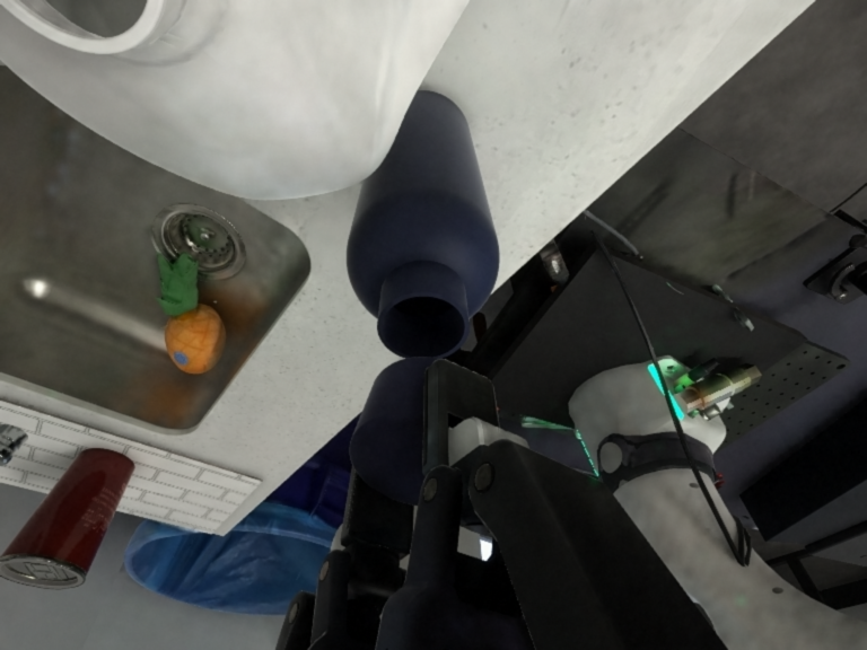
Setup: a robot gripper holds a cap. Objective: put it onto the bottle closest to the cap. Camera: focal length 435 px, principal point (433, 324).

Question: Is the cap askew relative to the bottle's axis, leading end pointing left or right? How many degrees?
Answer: right, 10°
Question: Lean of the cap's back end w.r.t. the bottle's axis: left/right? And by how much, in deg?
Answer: left, 10°
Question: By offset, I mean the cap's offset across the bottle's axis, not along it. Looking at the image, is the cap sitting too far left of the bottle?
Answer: No
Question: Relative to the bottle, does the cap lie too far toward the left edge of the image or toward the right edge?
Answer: It lies too far toward the right edge.
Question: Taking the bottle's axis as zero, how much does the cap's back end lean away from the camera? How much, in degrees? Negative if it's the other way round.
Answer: -7
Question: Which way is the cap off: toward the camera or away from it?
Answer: Away from the camera, 8 mm.
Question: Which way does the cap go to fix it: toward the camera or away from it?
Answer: Toward the camera, 8 mm.
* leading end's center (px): (430, 402)
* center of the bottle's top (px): (423, 329)
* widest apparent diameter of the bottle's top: 92 px
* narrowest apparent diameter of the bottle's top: 68 px
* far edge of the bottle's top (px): (424, 361)
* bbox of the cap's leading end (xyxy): [372, 355, 491, 443]
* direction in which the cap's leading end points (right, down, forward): [0.15, -0.56, 0.82]
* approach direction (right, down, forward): [-0.02, -0.66, 0.75]
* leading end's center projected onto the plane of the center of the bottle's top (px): (429, 343)
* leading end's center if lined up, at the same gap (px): (423, 388)
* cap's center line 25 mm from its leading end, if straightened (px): (431, 466)
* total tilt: 12°
